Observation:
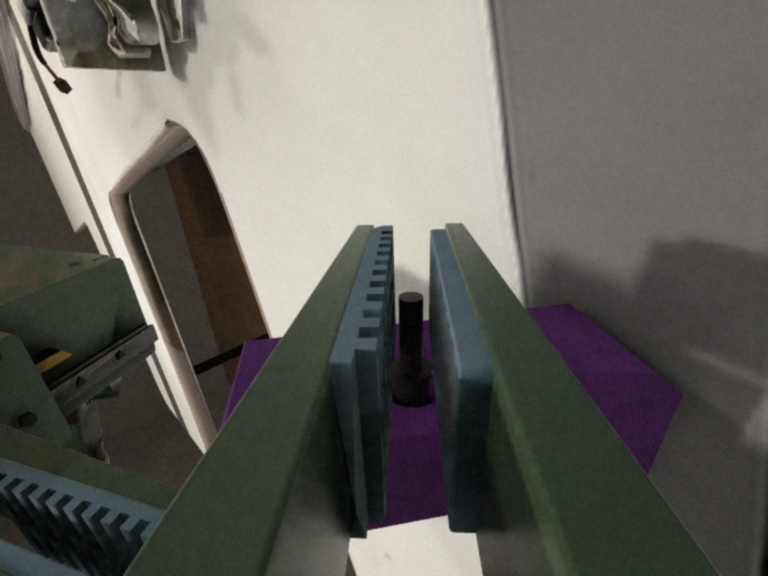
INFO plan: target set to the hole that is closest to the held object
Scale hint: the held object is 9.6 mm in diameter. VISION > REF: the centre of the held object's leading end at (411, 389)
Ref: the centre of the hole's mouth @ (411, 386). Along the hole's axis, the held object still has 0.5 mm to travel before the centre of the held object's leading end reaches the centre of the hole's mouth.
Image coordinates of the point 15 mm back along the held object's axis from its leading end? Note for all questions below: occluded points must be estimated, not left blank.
(411, 331)
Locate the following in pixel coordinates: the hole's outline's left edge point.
(383, 386)
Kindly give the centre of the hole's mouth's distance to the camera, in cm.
8.9 cm
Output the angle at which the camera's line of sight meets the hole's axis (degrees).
48
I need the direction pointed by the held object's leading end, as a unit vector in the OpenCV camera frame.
[0.03, 0.92, 0.39]
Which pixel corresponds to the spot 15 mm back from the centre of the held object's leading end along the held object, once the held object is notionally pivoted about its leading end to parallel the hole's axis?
(411, 334)
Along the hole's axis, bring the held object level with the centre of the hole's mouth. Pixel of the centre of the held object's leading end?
(411, 391)
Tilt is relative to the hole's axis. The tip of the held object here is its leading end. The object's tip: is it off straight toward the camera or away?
Toward, by 4°.
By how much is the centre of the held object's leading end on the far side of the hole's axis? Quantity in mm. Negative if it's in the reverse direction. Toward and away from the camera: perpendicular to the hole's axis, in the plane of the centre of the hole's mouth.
-1.6
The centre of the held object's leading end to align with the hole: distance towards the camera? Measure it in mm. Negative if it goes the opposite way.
-1.6
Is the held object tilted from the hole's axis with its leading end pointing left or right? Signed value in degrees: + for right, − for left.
0
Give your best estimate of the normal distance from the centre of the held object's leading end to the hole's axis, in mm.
1.6
